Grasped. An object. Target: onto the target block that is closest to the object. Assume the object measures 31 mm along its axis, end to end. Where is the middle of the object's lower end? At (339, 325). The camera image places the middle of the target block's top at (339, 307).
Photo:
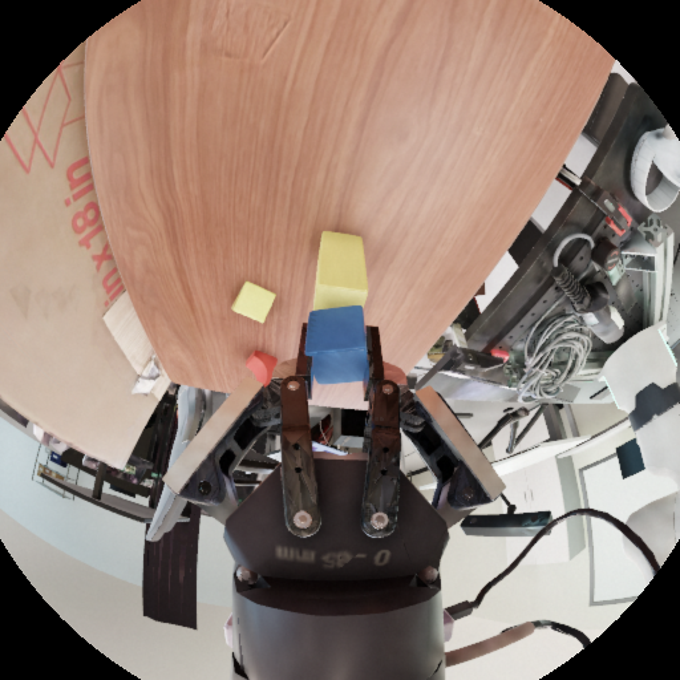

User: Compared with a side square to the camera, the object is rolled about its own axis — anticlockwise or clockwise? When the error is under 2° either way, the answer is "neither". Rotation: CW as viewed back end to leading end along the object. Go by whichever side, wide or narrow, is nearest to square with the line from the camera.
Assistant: anticlockwise
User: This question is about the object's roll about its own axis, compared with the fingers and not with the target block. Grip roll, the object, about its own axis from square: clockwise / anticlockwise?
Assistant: anticlockwise
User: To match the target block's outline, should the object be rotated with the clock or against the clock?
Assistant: with
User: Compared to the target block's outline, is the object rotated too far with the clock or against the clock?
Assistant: against
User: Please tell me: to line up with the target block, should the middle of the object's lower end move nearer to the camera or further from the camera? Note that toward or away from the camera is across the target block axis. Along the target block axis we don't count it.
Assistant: nearer
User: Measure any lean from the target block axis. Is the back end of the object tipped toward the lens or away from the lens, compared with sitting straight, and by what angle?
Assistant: Toward the lens, 3°
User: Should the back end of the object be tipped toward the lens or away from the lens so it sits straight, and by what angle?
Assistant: Away from the lens, 3°
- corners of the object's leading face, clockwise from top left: (308, 309), (362, 303), (367, 339), (320, 344)
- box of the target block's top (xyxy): [311, 285, 369, 325]
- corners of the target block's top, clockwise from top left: (317, 285), (369, 292), (357, 325), (311, 320)
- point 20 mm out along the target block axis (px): (339, 333)
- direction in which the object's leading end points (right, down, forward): [0.00, -0.76, 0.65]
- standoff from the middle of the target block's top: 8 mm
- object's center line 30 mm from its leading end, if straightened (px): (339, 369)
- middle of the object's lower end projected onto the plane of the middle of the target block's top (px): (339, 315)
